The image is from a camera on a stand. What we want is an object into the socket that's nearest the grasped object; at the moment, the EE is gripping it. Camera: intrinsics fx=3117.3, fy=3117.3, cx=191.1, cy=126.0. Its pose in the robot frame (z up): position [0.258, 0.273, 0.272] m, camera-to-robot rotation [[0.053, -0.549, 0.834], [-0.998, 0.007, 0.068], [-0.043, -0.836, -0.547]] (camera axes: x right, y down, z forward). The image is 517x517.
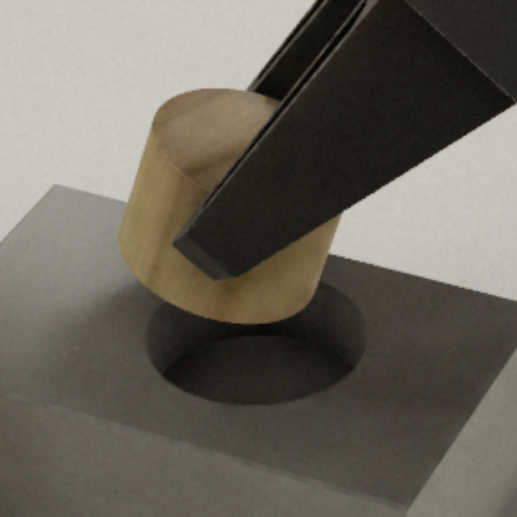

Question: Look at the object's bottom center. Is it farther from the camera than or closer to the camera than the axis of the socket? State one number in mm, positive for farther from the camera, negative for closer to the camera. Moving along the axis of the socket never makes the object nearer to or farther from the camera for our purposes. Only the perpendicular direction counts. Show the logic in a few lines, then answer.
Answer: Bottom at [216, 260], socket at [256, 335]
Gap along the axis ≈ 11.9 mm
Pushed straight in, it lands at [219, 323]
Its miss has a component of 13.9 px farther from the camera
Scale that way ≈ 3.9 px/mm
Offset = 13.9 / 3.9 = 3.6 mm
=> 3.6
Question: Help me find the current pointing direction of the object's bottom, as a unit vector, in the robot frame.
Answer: [-0.02, 0.30, -0.95]
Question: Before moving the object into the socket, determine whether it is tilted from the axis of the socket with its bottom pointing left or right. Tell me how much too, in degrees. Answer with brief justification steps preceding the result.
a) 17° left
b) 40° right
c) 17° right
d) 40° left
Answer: Bottom at [216, 260]
10 mm back along its center line: [234, 208]
If it were straight, that would be at [214, 207]
The difference has a component of 19.7 px right
At about 6.62 px/mm, that's 19.7 / 6.62 = 3.0 mm
Its rear end leans asin(3.0 / 10) = 17° that way, so its bottom points left
=> a
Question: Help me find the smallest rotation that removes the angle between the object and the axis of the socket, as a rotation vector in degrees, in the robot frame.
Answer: [-17, -1, 0]
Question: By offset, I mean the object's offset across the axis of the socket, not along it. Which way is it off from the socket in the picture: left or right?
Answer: Left
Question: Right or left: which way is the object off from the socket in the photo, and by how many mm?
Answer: Left, 5.5 mm
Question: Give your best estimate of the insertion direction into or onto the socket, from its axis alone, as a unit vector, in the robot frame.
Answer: [0.00, 0.00, -1.00]
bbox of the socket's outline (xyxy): [145, 270, 367, 404]
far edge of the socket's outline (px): [252, 270]
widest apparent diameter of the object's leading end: 204 px
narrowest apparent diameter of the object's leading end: 114 px
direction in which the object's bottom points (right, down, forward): [-0.26, 0.81, 0.52]
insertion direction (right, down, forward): [0.04, 0.84, 0.55]
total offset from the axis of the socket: 6.6 mm
